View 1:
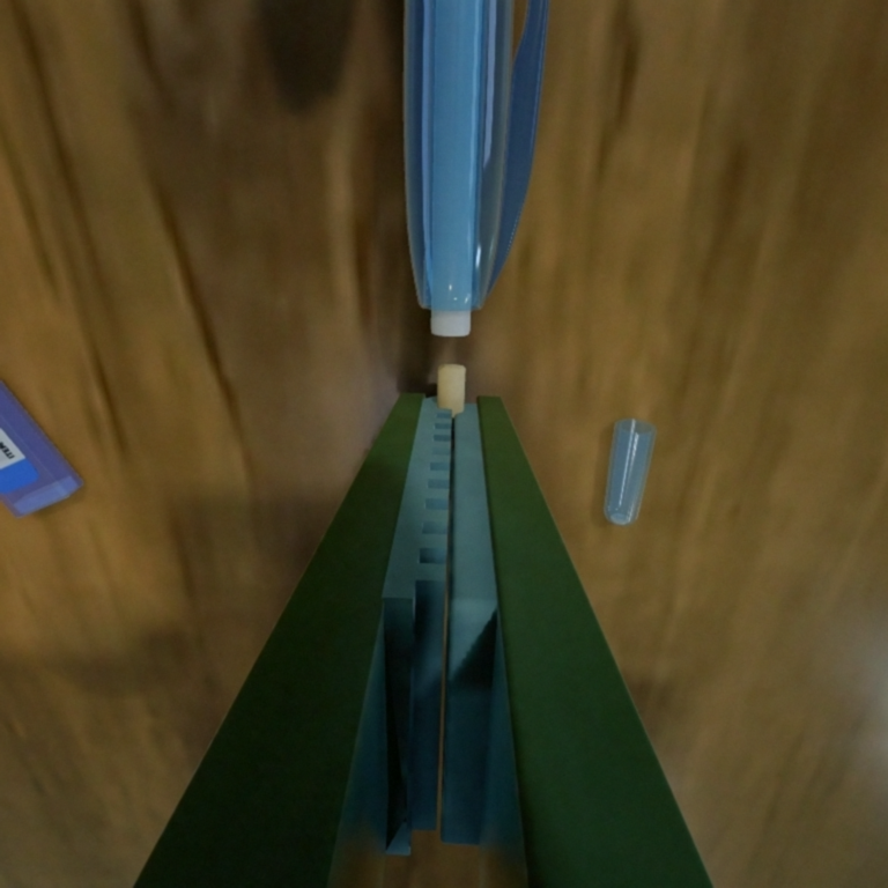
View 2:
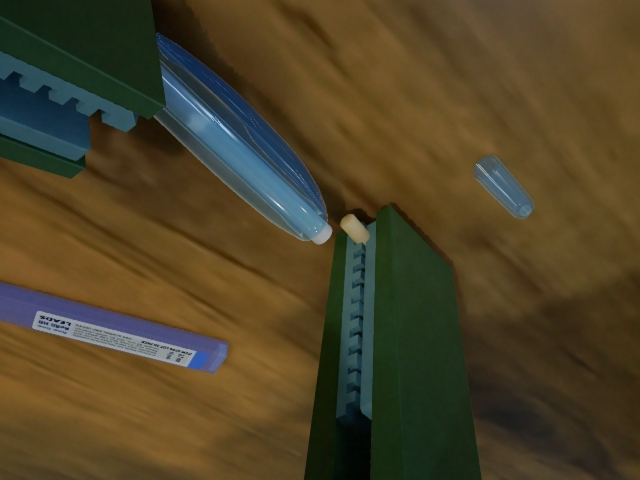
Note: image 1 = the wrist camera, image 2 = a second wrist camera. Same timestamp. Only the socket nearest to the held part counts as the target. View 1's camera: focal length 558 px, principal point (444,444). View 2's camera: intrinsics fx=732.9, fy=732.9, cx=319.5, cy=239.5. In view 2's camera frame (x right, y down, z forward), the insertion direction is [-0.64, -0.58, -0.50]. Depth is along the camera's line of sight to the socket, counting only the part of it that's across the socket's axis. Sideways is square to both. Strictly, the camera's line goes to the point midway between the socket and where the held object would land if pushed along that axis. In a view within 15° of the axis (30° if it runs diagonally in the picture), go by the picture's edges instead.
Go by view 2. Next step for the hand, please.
Swing the held part's tail end 4° up in the image and 4° away from the camera, pivoting on its leading end. Move the held part 5.3 mm down in the image and 7.9 mm toward the camera. Then push it straight in.
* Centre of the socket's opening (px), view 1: (450,333)
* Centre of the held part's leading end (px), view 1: (451,365)
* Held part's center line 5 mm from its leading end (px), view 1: (450,403)
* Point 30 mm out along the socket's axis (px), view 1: (445,567)
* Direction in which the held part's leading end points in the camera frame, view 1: [0.03, -0.97, -0.26]
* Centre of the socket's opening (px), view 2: (323,235)
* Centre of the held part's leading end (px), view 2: (346,219)
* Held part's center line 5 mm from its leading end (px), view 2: (360,235)
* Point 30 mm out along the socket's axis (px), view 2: (415,319)
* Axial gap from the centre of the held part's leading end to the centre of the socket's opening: 5.7 mm
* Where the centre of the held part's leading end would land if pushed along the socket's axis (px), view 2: (328,202)
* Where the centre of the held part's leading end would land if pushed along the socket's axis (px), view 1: (452,321)
